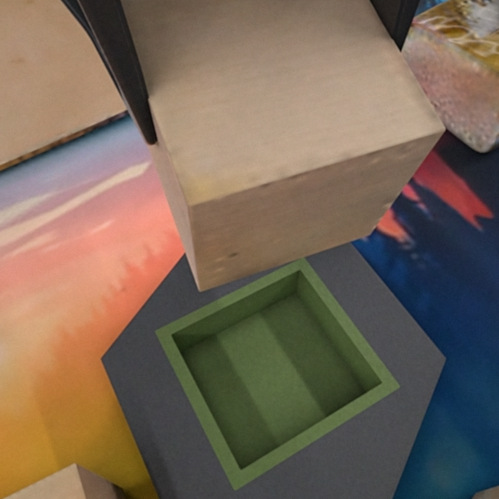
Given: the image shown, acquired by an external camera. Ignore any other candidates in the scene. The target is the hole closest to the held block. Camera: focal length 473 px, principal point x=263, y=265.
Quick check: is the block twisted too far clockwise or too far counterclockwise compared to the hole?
clockwise

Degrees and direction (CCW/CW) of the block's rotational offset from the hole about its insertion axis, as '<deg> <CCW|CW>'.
9 CW

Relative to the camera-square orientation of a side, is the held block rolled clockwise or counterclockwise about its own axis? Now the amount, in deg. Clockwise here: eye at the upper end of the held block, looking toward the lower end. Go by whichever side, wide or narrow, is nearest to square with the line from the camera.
Counterclockwise, 28 degrees

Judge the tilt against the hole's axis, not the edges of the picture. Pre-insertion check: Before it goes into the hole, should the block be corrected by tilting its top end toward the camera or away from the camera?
Its top end should be tilted 11° away from the camera.

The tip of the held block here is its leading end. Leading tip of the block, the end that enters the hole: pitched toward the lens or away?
Away

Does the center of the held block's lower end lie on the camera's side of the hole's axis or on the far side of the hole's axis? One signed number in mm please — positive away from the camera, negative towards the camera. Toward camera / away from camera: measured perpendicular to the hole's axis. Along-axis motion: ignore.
41.0

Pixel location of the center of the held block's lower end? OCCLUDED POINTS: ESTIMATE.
x=257, y=189

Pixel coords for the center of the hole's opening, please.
x=273, y=358

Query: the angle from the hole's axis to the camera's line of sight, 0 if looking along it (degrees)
21 degrees

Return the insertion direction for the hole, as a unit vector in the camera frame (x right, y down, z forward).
[-0.01, 0.53, 0.85]

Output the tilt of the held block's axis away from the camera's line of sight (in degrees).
30 degrees

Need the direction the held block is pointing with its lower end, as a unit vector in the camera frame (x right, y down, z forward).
[-0.09, 0.35, 0.93]

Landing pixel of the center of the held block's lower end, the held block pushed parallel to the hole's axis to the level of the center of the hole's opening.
x=257, y=267

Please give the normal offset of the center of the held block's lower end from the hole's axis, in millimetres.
41.8 mm
